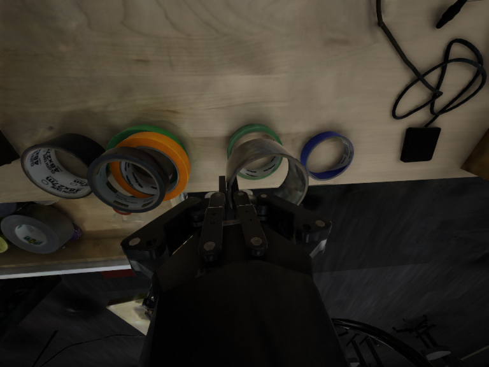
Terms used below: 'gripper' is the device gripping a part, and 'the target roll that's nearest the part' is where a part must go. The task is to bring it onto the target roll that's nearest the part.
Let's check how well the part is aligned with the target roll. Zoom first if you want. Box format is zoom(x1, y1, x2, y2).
zoom(170, 70, 320, 220)
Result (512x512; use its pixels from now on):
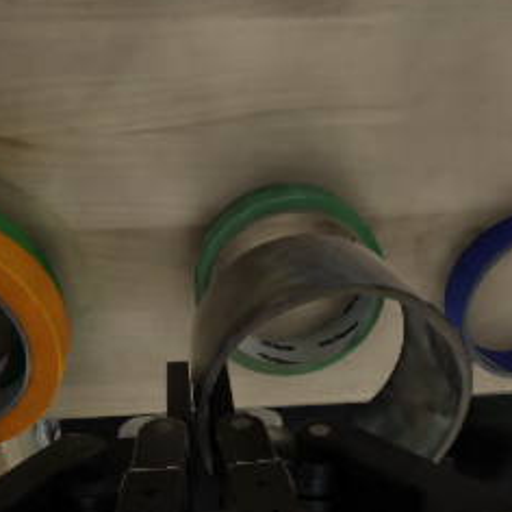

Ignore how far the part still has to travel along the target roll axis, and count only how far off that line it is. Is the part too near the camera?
Yes

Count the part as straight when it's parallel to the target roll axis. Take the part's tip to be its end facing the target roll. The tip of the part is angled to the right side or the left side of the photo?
It is angled to the left side.

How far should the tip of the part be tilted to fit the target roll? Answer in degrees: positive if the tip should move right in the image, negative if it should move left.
+4°

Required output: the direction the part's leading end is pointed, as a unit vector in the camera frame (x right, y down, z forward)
[-0.14, -0.49, 0.86]

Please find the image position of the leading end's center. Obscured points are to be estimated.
(299,344)

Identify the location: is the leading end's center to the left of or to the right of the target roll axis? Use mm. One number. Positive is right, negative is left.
-3

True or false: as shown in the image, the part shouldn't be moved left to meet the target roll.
True

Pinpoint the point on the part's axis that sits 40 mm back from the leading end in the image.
(327,402)

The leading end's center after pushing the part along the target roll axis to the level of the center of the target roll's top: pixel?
(275,267)

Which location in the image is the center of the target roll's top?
(291,294)

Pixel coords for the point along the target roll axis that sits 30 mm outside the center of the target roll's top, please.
(301,322)

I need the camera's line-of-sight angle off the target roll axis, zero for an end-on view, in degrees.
25 deg
